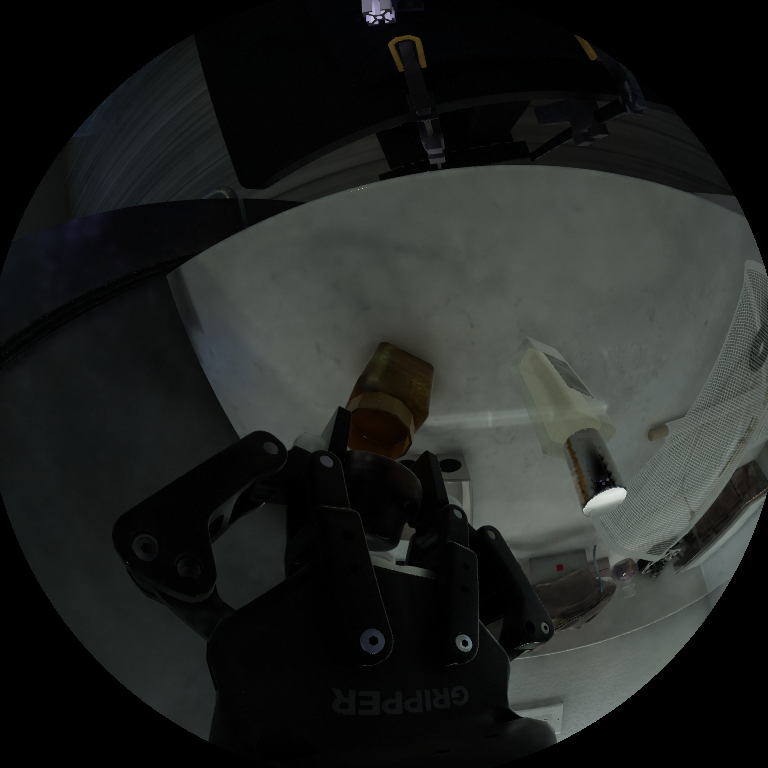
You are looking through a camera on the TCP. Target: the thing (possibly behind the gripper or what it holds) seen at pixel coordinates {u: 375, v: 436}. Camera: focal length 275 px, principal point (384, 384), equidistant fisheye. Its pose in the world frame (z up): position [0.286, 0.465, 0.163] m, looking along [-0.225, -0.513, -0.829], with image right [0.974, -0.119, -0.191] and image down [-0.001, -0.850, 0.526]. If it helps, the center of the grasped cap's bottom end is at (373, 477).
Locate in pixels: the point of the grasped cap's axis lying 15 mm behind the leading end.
(365, 505)
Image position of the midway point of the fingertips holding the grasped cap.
(379, 442)
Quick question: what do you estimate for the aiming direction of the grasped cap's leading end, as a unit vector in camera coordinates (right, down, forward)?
[0.22, -0.61, 0.76]
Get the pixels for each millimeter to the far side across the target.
1.4
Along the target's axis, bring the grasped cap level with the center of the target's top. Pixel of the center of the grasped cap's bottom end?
(383, 442)
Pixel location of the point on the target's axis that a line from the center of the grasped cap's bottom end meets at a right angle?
(363, 472)
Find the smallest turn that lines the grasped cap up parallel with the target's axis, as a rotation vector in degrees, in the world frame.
[-6, 2, 0]
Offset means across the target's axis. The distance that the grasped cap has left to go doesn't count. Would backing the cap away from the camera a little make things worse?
Yes
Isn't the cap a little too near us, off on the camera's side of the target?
No
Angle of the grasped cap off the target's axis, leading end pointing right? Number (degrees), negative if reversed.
0.3
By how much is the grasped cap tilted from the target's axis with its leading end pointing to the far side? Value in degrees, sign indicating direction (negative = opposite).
-6.5
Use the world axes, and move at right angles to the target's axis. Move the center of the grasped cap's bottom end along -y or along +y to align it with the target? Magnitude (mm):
3 mm +y
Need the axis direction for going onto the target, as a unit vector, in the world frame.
[0.00, 0.00, -1.00]
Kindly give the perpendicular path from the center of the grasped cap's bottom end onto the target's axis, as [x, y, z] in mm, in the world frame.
[-4.2, 3.4, 0.0]
